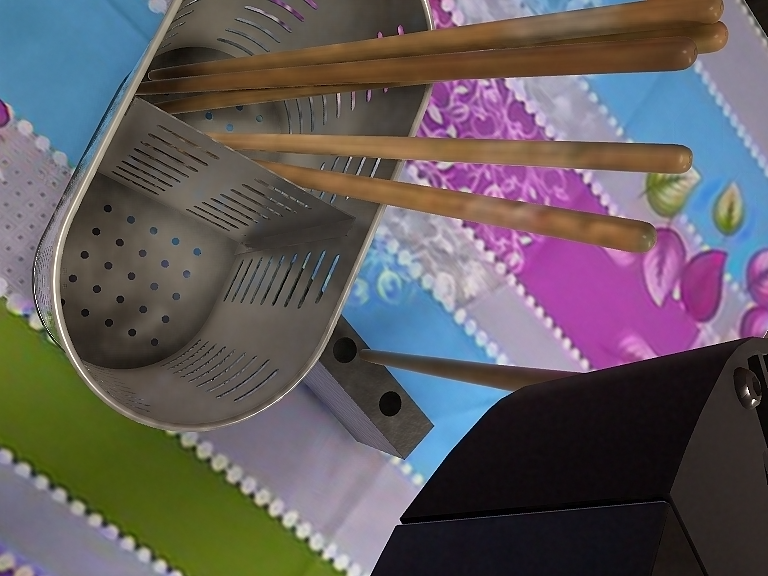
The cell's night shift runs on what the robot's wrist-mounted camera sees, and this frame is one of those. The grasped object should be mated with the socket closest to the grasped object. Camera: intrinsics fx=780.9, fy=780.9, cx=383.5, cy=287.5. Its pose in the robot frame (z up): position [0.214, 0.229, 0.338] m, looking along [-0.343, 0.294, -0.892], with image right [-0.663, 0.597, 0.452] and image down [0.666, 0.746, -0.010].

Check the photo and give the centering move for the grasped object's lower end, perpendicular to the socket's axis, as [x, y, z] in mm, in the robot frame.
[3.8, -5.7, 0.0]
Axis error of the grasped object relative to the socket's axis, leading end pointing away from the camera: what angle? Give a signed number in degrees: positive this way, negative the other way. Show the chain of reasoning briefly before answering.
If it were straight, the grasped object would be seen about 26° from end-on
It's seen about 17° from end-on
Its back end leans 26 - 17 = 9° nearer to the camera, so its leading end points further from the camera
Final answer: 9
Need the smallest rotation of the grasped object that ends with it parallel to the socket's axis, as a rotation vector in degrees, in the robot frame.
[-7, -5, 0]
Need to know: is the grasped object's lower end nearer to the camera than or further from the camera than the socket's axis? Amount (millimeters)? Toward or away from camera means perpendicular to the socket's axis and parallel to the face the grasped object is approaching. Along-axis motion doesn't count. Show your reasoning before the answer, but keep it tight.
Leading end at (362, 354), socket at (344, 350)
Gap along the axis ≈ 2.5 mm
Pushed straight in, it lands at (359, 353)
Its miss has a component of 15.3 px further from the camera
Scale that way ≈ 2.23 px/mm
Offset = 15.3 / 2.23 = 6.9 mm
Final answer: further, 6.9 mm
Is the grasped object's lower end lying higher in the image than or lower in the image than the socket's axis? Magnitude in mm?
lower, 0.6 mm
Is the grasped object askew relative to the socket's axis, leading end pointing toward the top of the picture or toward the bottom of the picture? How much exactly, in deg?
0°
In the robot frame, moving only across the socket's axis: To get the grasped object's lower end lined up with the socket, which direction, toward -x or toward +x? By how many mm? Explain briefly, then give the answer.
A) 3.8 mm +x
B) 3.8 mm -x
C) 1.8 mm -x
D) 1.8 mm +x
Move toward the bottom of the picture ≈ -0.6 mm, along [0.79, 0.62, 0.00]
Move further from the camera ≈ -6.9 mm, along [-0.62, 0.79, 0.00]
x: -0.6 × 0.79 + -6.9 × -0.62 = 3.8 mm
Final answer: A
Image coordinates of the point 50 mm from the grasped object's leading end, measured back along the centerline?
(403, 360)
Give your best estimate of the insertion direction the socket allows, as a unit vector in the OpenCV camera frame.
[-0.45, 0.01, 0.89]
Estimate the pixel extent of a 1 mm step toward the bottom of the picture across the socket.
2.5
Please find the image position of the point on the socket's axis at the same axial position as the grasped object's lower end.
(347, 350)
